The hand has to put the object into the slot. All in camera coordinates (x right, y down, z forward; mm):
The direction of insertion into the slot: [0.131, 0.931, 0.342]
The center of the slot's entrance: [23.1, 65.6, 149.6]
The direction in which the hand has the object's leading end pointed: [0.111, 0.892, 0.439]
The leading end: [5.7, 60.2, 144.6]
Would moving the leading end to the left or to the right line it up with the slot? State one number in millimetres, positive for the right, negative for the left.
16.4

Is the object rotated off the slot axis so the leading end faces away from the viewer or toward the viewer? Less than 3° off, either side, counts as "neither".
away

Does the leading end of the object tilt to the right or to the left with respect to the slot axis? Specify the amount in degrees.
1° left

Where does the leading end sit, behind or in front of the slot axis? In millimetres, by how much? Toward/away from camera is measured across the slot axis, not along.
2.8 mm in front
